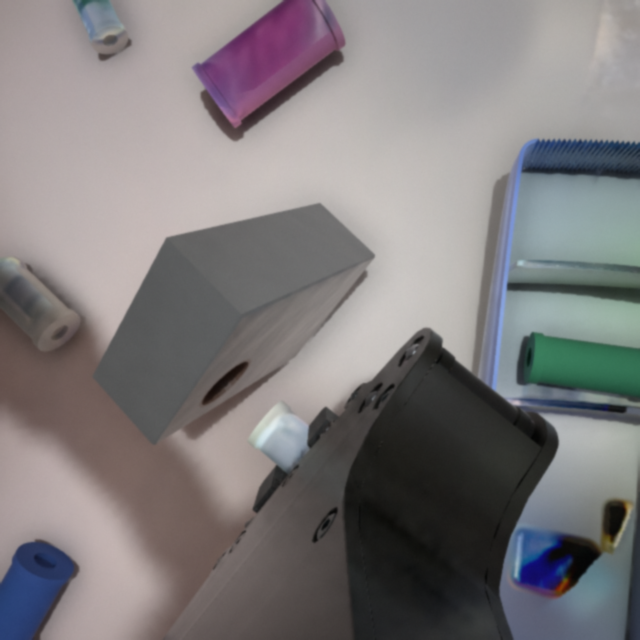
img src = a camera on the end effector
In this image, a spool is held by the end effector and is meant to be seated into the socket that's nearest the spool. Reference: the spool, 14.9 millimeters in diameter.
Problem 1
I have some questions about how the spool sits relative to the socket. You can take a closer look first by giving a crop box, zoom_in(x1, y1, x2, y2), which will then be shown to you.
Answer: zoom_in(180, 330, 330, 480)
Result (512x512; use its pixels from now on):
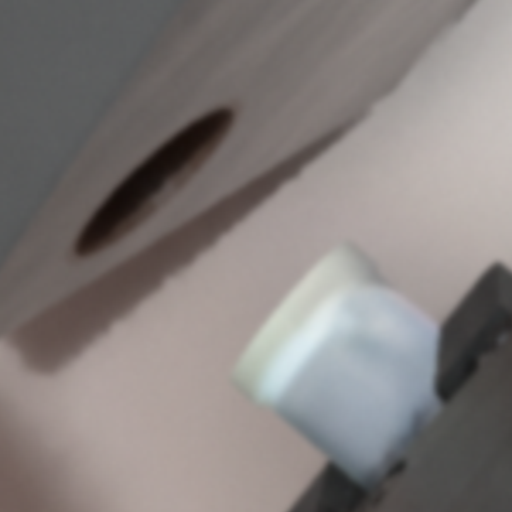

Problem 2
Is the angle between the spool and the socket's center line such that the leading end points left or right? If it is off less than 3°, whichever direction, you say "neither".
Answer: left

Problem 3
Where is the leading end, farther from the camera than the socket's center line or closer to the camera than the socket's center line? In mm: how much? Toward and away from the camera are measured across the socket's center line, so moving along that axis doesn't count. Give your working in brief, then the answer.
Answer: Leading end at [290, 311], socket at [156, 181]
Gap along the axis ≈ 15.9 mm
Pushed straight in, it lands at [159, 173]
Its miss has a component of 3.9 px closer to the camera
Scale that way ≈ 2.53 px/mm
Offset = 3.9 / 2.53 = 1.5 mm
=> closer, 1.5 mm

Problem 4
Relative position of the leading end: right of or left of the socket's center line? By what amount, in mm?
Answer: right, 0.7 mm

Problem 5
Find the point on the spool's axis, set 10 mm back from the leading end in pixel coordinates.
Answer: [383, 391]

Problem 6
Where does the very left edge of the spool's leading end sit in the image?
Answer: [229, 384]

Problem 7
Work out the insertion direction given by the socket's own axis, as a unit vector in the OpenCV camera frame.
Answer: [-0.70, -0.69, 0.18]

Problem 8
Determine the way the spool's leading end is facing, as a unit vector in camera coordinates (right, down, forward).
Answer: [-0.77, -0.61, 0.16]
